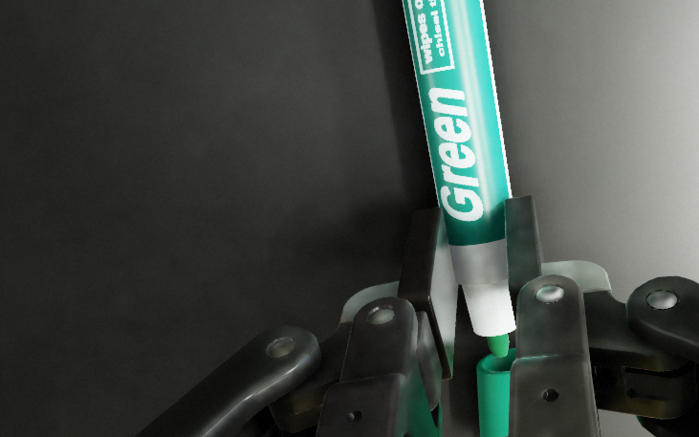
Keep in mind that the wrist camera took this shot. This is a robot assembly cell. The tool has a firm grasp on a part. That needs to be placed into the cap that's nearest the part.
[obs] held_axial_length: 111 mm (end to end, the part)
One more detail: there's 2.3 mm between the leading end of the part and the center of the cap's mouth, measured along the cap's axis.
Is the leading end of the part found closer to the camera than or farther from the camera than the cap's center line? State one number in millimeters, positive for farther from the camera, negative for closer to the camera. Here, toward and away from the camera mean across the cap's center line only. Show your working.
Leading end at (500, 355), cap at (508, 360)
Gap along the axis ≈ 2.3 mm
Pushed straight in, it lands at (502, 364)
Its miss has a component of 2.7 px closer to the camera
Scale that way ≈ 1.54 px/mm
Offset = 2.7 / 1.54 = 1.8 mm
=> -1.8

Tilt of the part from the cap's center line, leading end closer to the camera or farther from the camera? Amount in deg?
1° closer

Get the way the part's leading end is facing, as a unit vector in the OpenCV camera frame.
[0.16, 0.97, 0.16]

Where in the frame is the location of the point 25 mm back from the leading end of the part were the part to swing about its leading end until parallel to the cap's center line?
(484, 259)
